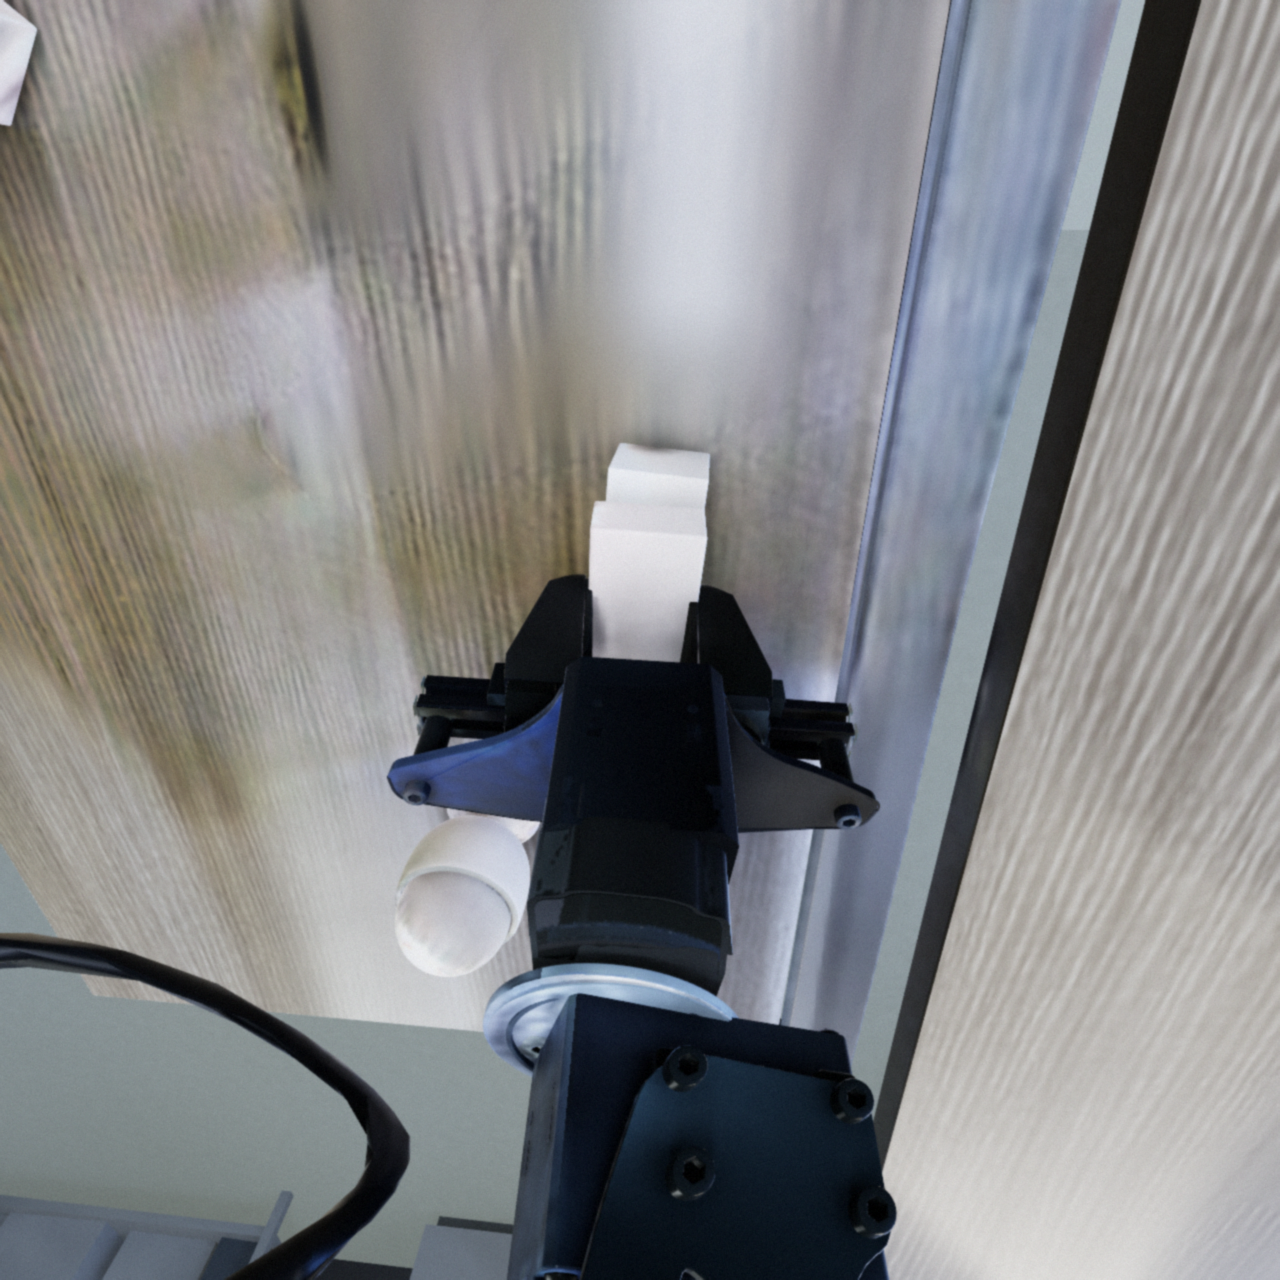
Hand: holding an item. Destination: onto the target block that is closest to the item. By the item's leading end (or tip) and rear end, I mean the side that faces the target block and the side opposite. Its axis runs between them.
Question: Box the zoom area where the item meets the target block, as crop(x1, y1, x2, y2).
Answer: crop(450, 400, 830, 780)
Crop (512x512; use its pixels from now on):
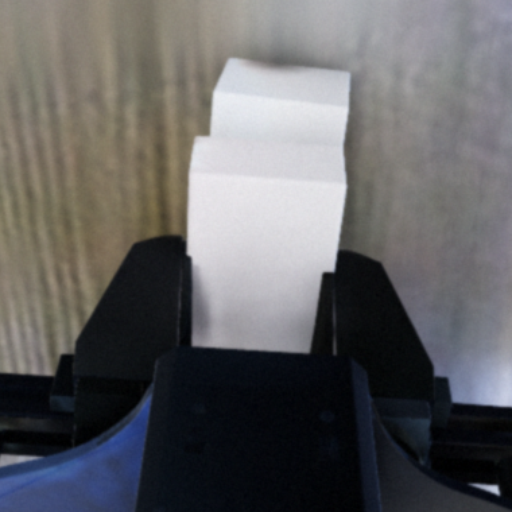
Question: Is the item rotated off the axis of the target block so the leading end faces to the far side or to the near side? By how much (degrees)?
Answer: Near side, 8°
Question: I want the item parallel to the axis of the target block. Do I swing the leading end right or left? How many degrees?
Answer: Right, 5°
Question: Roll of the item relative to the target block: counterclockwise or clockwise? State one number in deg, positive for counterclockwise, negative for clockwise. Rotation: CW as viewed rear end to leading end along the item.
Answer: 2
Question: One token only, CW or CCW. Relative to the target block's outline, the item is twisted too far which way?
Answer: CCW
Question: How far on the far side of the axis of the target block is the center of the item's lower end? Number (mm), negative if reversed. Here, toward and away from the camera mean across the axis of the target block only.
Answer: 0.2
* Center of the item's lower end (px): (258, 263)
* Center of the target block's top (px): (266, 225)
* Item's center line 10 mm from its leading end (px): (257, 291)
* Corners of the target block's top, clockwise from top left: (214, 91), (349, 109), (313, 342), (195, 326)
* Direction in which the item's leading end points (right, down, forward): [0.02, -0.62, 0.78]
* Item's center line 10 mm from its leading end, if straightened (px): (254, 285)
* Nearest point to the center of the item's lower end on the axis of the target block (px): (259, 263)
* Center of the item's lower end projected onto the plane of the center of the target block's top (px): (266, 226)
